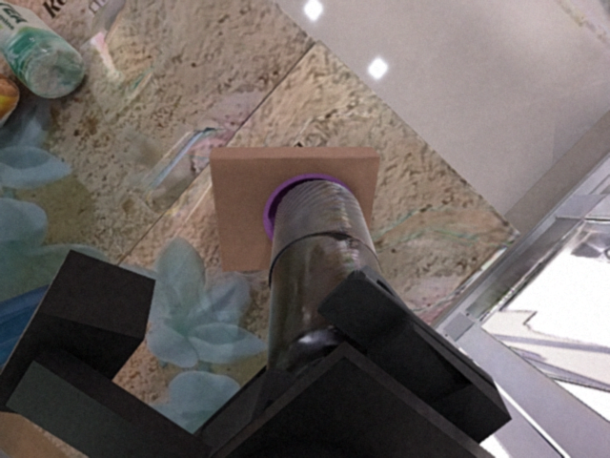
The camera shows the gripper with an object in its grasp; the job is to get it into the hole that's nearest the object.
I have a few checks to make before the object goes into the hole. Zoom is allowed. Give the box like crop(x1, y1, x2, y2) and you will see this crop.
crop(200, 80, 500, 380)
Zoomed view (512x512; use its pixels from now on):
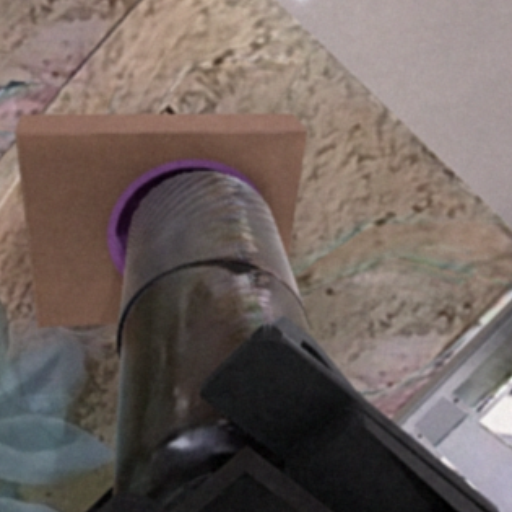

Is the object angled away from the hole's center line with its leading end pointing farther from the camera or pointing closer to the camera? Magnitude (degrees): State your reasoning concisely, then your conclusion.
Leading end at (202, 241)
50 mm back along its center line: (207, 288)
If it were straight, that would be at (218, 294)
The difference has a component of 8.5 px closer to the camera
At about 1.74 px/mm, that's 8.5 / 1.74 = 4.9 mm
Its tail end leans asin(4.9 / 50) = 6° that way, so its leading end points farther from the camera
=> 6° farther

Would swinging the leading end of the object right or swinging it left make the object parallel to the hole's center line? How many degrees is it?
5° left

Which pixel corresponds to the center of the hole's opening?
(189, 235)

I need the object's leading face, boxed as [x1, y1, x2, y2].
[128, 171, 275, 303]

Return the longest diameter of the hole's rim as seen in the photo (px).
147

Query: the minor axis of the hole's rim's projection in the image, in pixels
126

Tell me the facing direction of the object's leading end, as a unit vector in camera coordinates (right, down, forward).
[-0.02, -0.46, 0.89]

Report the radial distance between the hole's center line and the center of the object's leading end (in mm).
6.0
